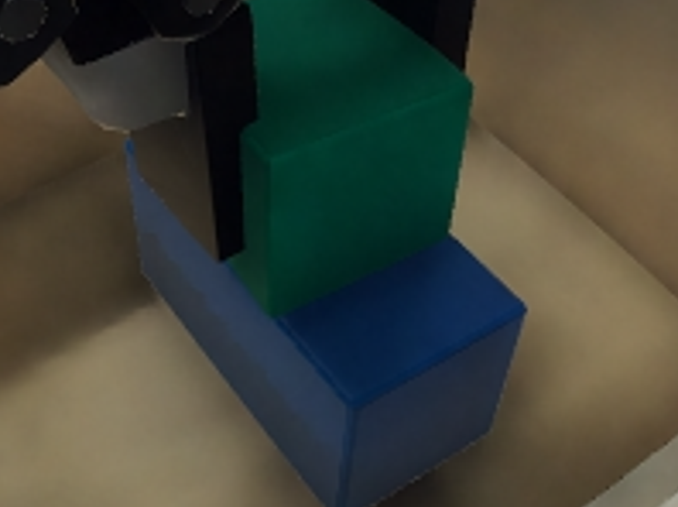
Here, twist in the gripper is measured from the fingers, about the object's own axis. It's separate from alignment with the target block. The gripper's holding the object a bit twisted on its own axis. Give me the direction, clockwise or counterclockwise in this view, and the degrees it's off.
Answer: Clockwise, 5°
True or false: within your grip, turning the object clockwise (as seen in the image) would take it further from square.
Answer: True
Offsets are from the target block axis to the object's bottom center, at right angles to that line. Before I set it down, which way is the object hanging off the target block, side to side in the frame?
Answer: Left
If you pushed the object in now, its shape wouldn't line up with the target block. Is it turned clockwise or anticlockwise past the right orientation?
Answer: It's turned clockwise past it.
